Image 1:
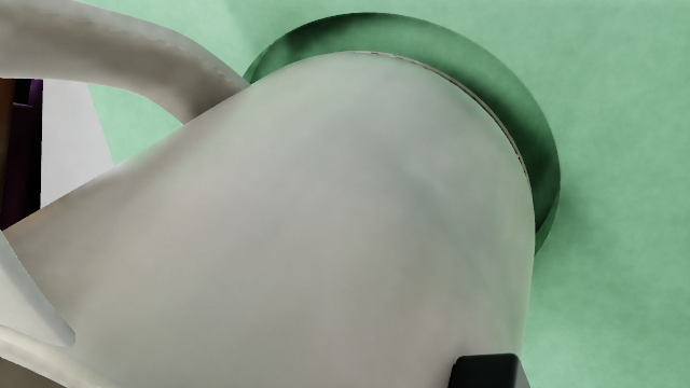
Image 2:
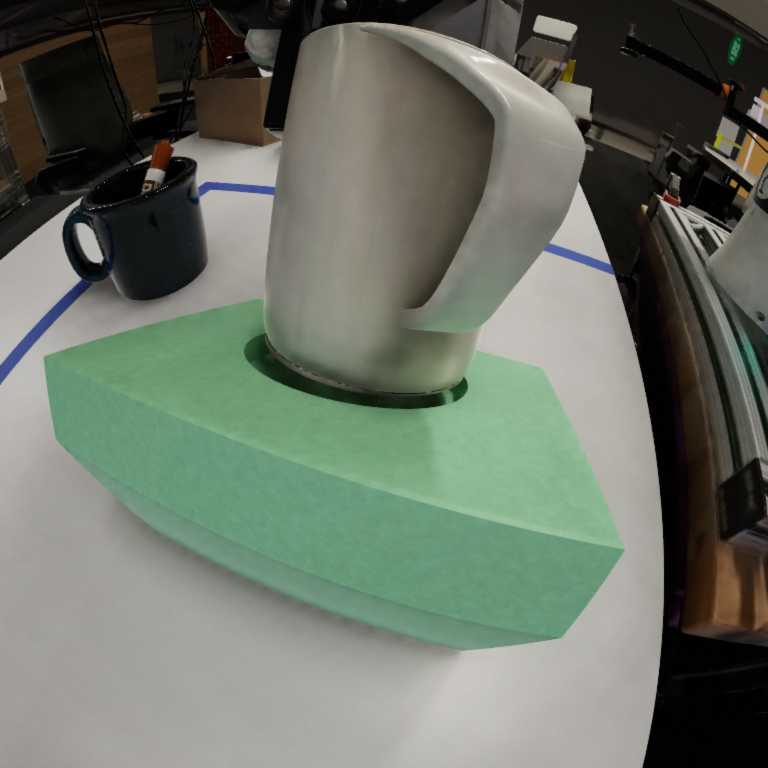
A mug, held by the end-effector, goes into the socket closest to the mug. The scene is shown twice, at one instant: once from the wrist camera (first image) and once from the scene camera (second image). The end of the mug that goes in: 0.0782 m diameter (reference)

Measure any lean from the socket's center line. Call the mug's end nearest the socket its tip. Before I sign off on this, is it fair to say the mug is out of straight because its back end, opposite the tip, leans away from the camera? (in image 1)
No
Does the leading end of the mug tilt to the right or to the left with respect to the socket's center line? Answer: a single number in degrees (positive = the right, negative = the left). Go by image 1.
4.2
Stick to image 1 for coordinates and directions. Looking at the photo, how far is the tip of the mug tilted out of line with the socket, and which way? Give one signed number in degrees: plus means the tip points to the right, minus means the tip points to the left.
4.2°
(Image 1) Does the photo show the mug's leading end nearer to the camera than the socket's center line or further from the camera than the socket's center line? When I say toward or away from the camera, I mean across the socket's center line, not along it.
further
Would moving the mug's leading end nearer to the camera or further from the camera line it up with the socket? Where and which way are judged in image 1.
nearer
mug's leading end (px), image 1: [371, 204]
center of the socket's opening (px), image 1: [381, 180]
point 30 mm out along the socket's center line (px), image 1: [344, 255]
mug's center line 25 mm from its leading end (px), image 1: [335, 257]
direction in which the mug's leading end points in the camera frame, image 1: [0.34, -0.44, 0.83]
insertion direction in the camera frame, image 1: [0.30, -0.54, 0.79]
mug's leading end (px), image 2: [367, 345]
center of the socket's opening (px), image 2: [358, 358]
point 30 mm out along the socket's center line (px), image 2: [372, 278]
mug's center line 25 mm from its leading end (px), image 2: [379, 281]
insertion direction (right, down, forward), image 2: [-0.19, 0.92, 0.35]
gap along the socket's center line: 0.0046 m
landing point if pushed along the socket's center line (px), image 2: [365, 357]
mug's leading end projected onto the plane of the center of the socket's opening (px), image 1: [376, 194]
